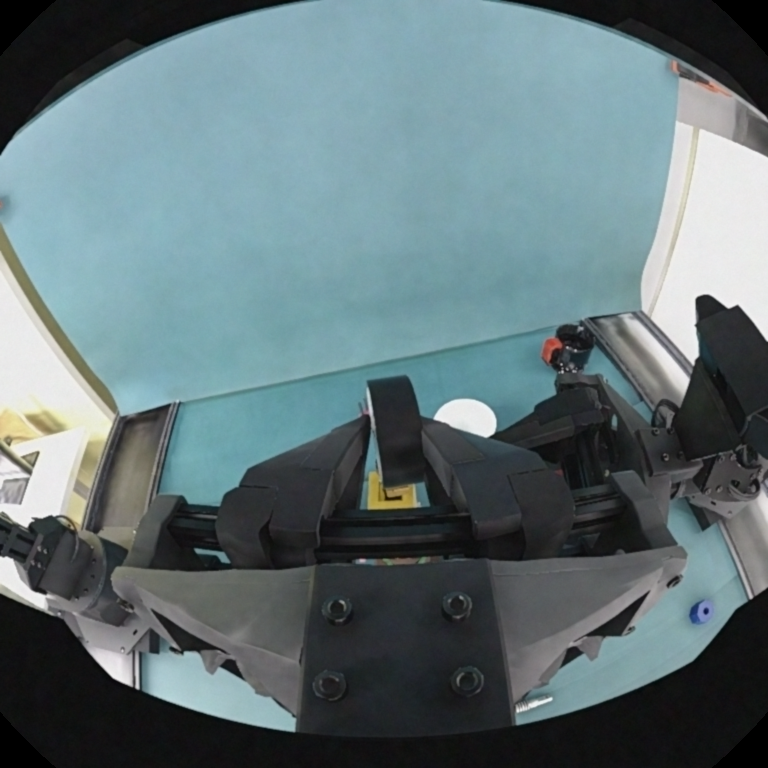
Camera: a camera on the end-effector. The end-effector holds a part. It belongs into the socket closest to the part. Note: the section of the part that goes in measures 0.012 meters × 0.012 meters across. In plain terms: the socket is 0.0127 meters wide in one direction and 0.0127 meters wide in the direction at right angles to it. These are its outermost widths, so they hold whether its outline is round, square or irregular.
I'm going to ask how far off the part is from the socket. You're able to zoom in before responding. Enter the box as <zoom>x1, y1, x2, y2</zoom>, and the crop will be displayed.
<zoom>350, 450, 450, 550</zoom>
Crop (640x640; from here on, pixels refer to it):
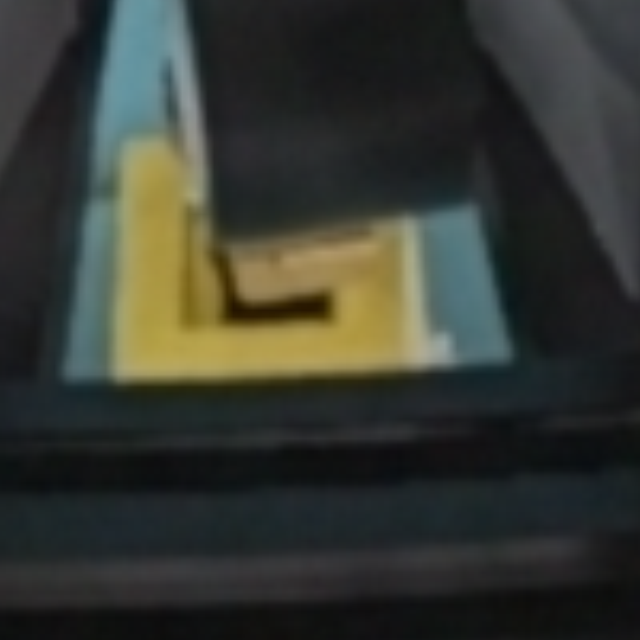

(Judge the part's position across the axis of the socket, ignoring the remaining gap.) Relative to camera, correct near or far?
Far

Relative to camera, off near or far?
Near

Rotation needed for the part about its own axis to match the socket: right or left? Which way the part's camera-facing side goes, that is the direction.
Left

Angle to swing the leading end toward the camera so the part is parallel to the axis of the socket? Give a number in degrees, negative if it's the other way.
-4
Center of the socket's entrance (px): (260, 258)
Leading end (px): (297, 246)
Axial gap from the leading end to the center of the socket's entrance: 5.3 mm
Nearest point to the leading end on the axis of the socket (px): (254, 232)
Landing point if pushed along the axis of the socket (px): (303, 271)
